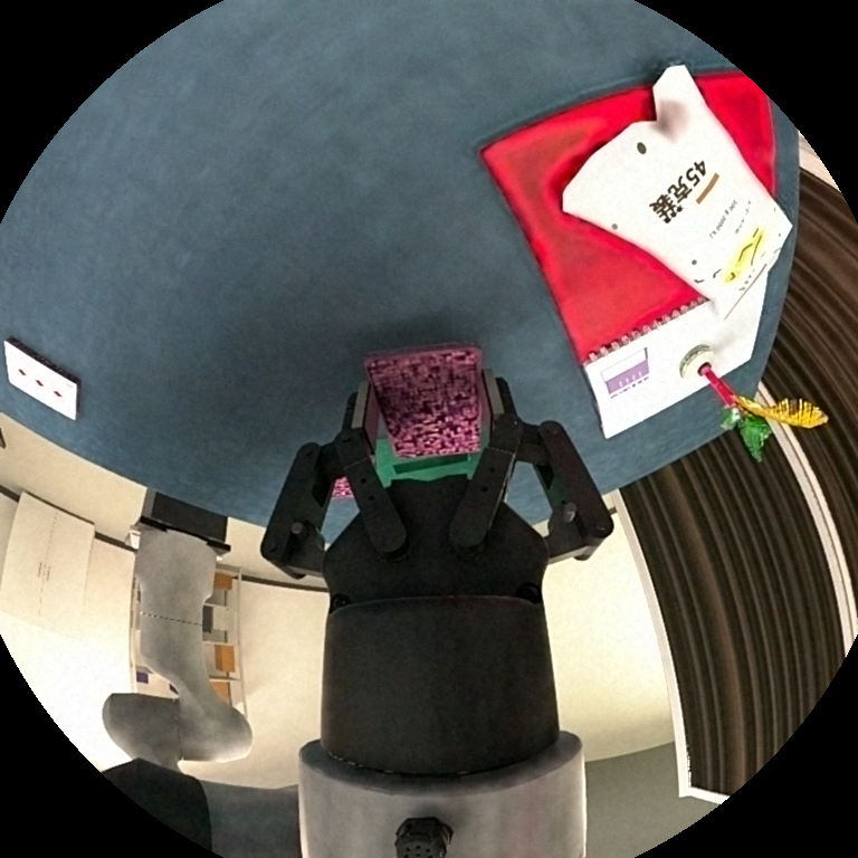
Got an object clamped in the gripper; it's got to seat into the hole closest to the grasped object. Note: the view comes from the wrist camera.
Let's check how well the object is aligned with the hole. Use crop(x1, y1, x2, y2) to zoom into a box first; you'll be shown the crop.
crop(330, 310, 540, 520)
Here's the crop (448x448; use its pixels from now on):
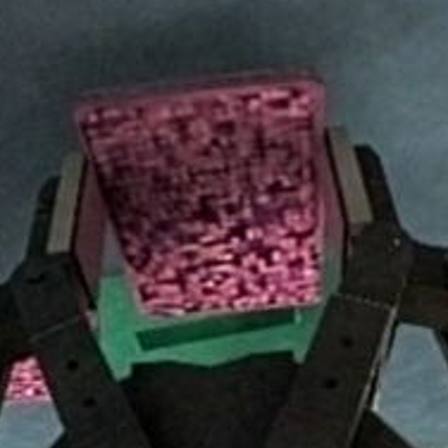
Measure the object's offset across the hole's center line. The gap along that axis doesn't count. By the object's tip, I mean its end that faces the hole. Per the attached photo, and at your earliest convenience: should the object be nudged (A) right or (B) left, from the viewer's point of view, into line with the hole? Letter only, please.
B
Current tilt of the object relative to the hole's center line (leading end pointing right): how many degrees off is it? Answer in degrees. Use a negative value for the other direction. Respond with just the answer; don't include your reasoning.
-1
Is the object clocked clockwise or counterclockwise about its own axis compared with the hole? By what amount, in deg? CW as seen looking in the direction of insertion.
clockwise, 6 deg
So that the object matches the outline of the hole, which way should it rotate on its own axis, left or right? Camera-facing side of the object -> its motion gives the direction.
right
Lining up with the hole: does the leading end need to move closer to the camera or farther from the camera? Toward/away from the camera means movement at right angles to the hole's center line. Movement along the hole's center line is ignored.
farther
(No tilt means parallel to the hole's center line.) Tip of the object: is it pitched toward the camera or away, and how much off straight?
Toward, 4°
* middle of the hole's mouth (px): (216, 327)
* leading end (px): (230, 303)
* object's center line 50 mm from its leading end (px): (214, 200)
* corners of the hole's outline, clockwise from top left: (133, 332), (295, 301), (300, 321), (135, 353)
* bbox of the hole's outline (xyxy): [133, 301, 300, 353]
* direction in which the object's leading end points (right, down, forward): [0.11, 0.62, 0.78]
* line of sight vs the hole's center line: 29 deg
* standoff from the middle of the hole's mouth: 31.9 mm
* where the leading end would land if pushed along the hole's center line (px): (238, 347)
